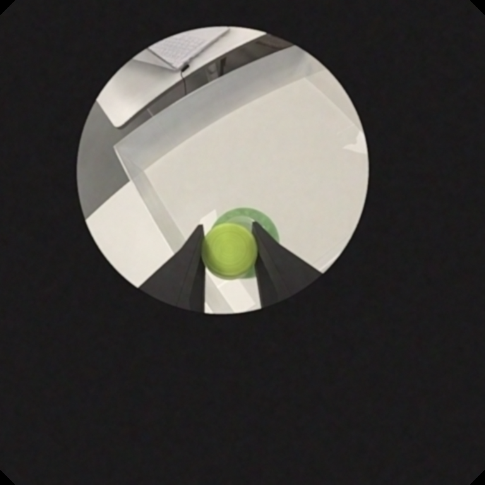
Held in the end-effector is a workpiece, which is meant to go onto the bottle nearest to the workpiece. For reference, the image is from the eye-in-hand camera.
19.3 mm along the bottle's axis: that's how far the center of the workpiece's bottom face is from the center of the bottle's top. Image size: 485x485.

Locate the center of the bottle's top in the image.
[239, 234]

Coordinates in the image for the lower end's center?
[229, 253]

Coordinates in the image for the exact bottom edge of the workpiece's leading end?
[229, 280]

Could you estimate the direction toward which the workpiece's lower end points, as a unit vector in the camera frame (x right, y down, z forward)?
[-0.04, 0.29, 0.96]

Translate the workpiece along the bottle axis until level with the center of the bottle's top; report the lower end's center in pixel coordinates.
[233, 255]

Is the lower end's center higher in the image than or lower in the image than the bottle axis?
Lower

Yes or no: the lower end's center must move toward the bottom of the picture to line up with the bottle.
No

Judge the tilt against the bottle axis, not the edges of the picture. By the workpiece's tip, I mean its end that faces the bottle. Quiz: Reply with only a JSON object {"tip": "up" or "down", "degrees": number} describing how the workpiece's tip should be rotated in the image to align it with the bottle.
{"tip": "up", "degrees": 10}

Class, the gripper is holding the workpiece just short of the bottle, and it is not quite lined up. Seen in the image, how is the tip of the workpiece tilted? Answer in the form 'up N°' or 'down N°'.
down 10°

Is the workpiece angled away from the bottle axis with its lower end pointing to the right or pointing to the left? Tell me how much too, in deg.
Left, 6°

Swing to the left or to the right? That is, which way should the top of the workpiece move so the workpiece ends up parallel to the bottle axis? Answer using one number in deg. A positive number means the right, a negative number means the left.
-6
